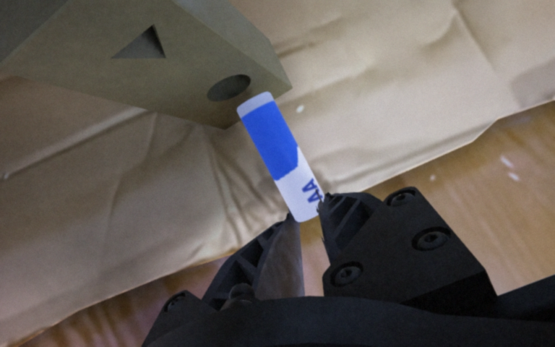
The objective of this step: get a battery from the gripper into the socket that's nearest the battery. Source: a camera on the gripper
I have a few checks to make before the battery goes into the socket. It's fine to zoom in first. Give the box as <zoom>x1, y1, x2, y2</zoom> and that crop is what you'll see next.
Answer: <zoom>150, 50, 350, 250</zoom>
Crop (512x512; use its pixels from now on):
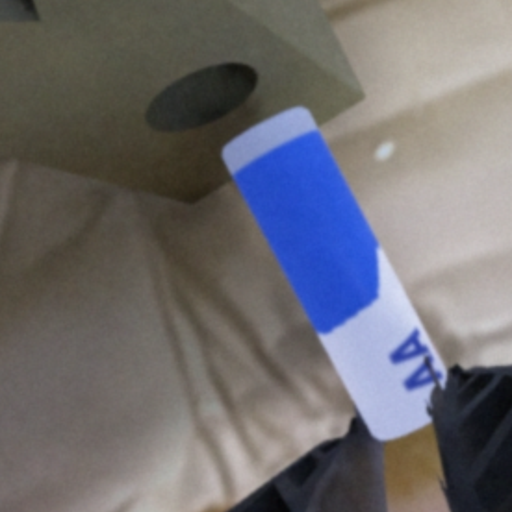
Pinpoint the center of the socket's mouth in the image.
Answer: (202, 99)
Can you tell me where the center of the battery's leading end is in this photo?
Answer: (261, 127)
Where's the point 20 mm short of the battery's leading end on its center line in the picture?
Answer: (326, 248)
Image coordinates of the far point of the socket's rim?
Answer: (213, 121)
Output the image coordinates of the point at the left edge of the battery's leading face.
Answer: (218, 150)
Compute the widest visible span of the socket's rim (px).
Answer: 121
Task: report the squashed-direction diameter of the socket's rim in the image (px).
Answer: 53
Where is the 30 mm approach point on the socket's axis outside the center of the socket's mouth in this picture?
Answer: (284, 278)
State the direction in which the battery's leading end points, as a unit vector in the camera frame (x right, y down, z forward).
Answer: [-0.47, -0.88, -0.07]
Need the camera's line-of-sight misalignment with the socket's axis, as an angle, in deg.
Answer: 65
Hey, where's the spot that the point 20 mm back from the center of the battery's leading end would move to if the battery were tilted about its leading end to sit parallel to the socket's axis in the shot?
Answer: (318, 247)
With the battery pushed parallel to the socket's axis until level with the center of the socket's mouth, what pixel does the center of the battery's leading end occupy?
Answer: (240, 81)
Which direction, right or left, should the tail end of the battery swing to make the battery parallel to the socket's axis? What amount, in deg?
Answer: 3° left
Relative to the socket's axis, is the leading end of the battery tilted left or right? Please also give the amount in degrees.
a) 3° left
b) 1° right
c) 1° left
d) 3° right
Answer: a
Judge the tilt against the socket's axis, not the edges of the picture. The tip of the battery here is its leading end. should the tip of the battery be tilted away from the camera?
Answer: yes
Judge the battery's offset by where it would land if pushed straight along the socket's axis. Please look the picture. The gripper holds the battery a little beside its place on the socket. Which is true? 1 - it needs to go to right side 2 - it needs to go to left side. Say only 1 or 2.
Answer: 2
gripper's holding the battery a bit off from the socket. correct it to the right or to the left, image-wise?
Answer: to the left
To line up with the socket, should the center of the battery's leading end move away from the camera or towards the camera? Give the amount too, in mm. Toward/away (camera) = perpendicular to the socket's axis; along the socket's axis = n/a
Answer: 0 mm
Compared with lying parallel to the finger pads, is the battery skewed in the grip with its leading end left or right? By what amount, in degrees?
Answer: 0°
